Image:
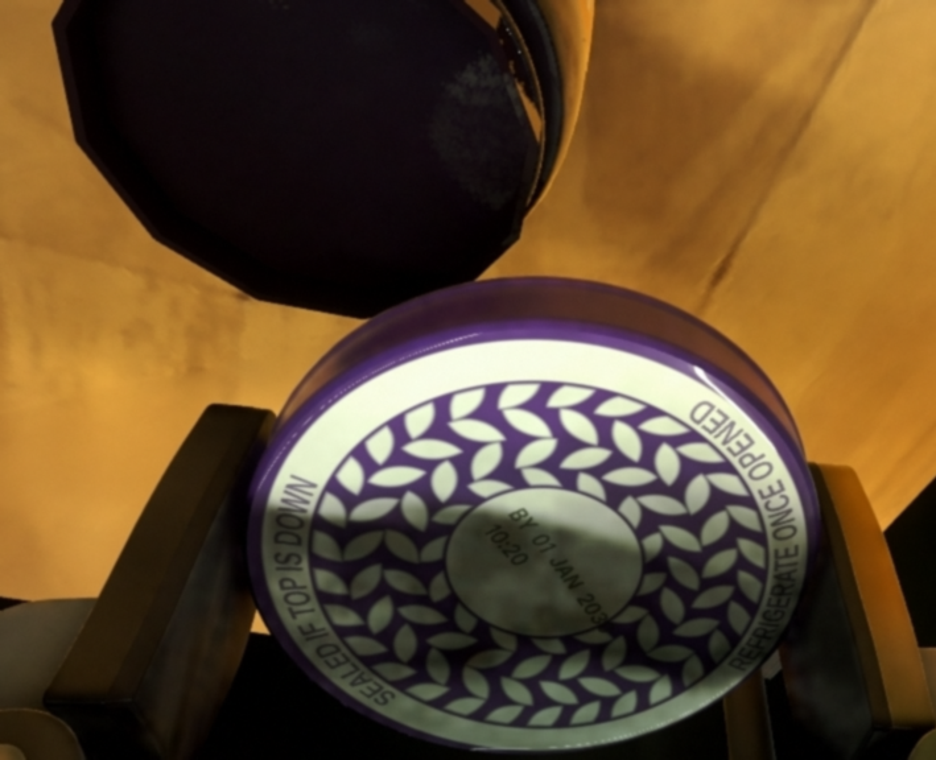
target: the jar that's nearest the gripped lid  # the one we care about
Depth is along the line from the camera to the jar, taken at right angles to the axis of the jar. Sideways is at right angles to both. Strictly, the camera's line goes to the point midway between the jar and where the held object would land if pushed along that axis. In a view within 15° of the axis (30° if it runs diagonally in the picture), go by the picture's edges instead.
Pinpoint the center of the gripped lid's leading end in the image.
[547, 520]
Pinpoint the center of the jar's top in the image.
[311, 143]
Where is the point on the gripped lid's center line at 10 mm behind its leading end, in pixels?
[544, 576]
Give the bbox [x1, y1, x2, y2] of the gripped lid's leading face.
[263, 273, 805, 697]
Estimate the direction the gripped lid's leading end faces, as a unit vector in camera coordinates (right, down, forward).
[-0.11, -0.50, 0.86]
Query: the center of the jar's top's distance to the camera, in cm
12.2 cm
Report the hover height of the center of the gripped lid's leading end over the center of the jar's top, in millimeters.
40.6 mm
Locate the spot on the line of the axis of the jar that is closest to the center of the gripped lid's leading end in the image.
[198, 334]
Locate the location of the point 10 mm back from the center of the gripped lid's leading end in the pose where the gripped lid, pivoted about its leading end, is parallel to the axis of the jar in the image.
[542, 589]
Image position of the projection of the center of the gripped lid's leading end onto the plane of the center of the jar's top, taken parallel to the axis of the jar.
[561, 320]
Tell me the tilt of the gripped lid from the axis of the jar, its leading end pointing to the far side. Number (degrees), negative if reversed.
13
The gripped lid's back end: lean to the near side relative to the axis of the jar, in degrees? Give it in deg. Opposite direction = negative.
13
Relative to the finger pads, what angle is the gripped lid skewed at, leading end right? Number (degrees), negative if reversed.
0
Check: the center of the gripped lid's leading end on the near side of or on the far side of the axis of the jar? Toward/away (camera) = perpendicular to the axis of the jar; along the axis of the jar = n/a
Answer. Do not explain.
Far side
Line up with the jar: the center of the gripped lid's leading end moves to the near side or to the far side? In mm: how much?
Near side, 17.8 mm
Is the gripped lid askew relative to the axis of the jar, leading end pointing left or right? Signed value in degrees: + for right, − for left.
2
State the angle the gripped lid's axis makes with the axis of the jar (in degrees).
13°
